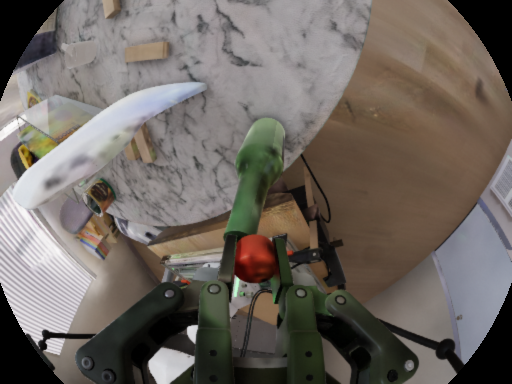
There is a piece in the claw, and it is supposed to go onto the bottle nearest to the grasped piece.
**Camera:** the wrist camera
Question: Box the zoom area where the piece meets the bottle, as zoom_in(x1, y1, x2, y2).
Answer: zoom_in(190, 190, 320, 320)
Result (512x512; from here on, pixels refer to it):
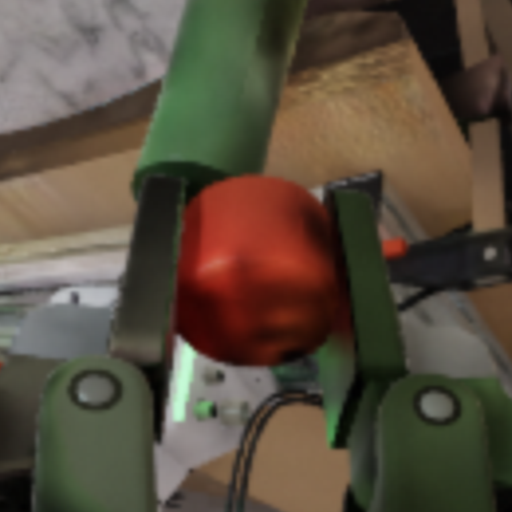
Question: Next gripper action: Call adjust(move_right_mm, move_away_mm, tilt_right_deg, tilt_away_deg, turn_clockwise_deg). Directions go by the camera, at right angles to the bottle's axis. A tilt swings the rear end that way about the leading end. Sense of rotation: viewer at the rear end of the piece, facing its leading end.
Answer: adjust(-11.0, 0.2, -7, 16, 0)
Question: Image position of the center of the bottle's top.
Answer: (193,201)
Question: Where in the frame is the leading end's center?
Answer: (255,234)
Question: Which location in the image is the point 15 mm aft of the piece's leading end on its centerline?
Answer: (256,303)
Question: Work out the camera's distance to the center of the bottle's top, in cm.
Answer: 12.2 cm
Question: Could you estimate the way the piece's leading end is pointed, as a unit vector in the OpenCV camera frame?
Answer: [-0.02, -0.42, 0.91]
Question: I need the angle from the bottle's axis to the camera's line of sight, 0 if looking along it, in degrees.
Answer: 56 degrees
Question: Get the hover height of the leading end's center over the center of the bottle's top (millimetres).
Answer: 3.9 mm
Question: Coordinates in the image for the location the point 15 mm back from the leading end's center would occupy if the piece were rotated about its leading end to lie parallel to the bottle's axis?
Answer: (239,317)
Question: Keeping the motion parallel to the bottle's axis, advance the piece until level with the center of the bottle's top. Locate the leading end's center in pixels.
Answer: (259,215)
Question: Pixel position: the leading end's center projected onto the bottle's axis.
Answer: (188,220)
